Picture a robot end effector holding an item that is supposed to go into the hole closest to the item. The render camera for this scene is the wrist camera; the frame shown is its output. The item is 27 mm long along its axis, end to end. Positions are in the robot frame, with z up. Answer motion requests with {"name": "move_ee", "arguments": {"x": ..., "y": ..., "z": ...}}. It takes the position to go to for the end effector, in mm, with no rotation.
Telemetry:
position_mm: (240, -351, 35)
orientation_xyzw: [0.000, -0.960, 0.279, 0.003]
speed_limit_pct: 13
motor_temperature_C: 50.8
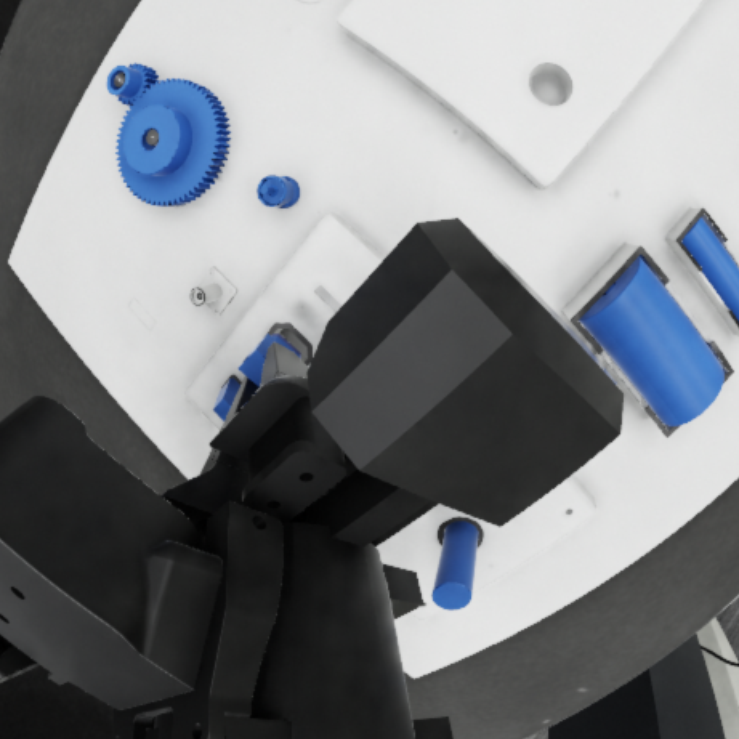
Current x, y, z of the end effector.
(240, -351, 35)
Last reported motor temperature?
50.8 C
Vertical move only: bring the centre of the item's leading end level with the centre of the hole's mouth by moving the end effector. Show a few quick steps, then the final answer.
Now at (240, -351, 35)
Move by (0, 0, -3)
x: 240 + 0 = 240
y: -351 + 0 = -351
z: 35 - 3 = 32
Answer: {"name": "move_ee", "arguments": {"x": 240, "y": -351, "z": 32}}
